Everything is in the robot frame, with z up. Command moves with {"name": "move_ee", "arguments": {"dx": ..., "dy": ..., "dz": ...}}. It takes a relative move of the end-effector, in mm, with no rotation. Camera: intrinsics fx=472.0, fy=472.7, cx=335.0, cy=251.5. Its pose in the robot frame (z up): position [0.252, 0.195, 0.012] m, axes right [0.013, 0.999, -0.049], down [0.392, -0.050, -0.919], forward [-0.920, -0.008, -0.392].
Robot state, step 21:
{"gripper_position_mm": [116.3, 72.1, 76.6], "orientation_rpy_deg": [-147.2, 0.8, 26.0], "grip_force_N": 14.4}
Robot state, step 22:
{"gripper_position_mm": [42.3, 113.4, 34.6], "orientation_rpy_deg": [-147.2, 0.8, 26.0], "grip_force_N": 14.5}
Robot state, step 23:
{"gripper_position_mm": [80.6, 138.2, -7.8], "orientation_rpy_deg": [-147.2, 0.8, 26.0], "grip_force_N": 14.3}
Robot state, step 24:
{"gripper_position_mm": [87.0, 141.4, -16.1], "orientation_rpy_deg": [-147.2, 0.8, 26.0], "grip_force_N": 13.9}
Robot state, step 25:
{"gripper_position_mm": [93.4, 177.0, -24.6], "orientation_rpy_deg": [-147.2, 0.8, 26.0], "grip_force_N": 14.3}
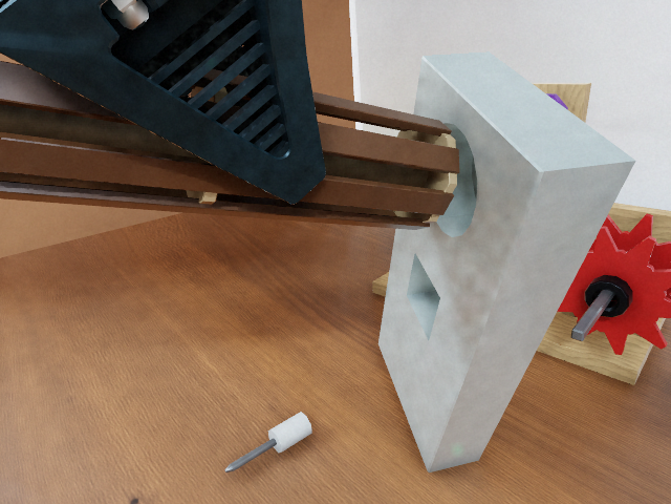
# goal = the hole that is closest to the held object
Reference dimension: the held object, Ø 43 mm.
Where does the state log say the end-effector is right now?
[93.4, 177.0, -24.6]
